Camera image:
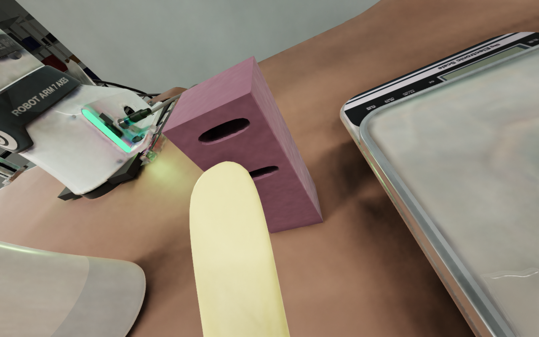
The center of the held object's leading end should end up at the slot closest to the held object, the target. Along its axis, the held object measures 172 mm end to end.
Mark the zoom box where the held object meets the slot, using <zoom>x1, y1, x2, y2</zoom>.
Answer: <zoom>50, 17, 370, 337</zoom>
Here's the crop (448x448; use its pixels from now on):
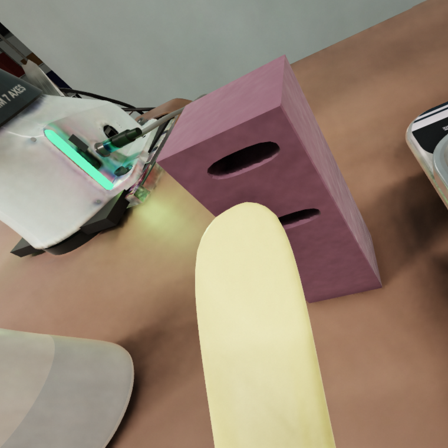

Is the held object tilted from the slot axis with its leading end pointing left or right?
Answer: left

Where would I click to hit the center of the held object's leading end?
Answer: (232, 209)

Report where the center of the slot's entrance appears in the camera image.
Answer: (242, 161)

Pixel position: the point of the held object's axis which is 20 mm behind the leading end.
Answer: (244, 285)

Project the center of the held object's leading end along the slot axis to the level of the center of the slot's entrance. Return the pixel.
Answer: (242, 160)
